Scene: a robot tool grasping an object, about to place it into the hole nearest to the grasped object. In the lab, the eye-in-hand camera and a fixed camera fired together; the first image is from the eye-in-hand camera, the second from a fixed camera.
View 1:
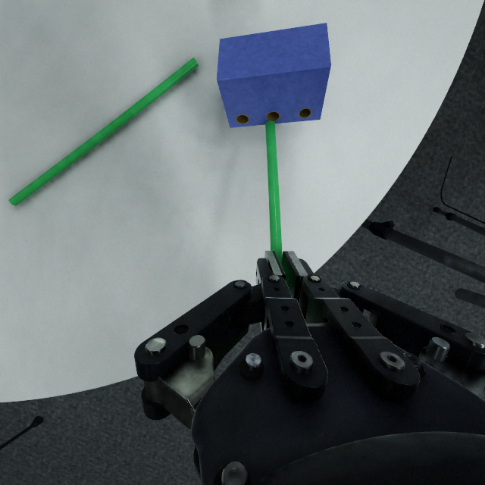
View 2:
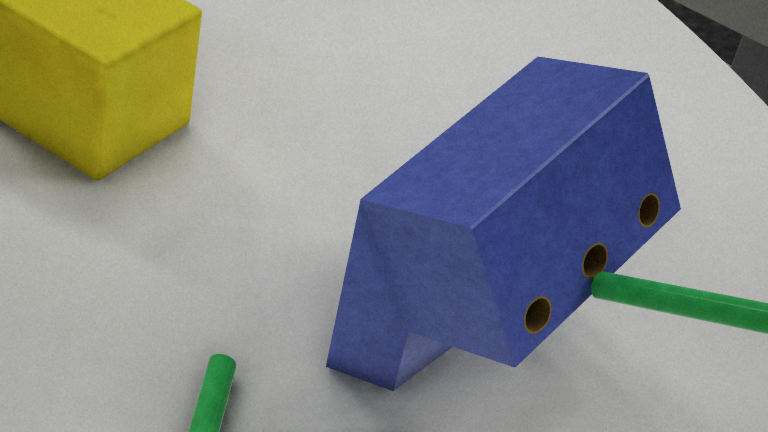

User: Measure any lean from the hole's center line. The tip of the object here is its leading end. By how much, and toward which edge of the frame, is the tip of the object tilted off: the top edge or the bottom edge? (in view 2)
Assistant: 3° toward the bottom edge
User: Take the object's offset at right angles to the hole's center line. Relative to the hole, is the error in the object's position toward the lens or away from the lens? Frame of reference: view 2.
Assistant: Away from the lens
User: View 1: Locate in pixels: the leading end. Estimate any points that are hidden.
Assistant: (270, 124)
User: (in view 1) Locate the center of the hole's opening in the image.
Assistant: (273, 116)
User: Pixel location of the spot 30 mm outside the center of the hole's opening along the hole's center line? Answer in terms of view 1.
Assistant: (273, 145)
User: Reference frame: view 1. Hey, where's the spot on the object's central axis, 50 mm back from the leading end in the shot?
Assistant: (271, 171)
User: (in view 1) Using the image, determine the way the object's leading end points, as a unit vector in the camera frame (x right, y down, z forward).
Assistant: [0.01, -0.94, 0.33]
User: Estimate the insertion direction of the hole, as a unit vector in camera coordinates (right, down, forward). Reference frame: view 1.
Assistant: [0.03, -0.96, 0.29]
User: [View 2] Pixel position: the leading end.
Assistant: (600, 285)
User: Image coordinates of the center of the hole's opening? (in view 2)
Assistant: (595, 261)
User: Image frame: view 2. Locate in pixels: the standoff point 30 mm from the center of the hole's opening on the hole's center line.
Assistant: (680, 283)
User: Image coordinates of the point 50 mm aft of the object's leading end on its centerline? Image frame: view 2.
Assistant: (748, 316)
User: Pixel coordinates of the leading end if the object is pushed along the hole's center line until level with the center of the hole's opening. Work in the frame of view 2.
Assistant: (593, 283)
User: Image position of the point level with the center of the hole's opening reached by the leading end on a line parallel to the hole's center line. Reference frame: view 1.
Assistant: (270, 121)
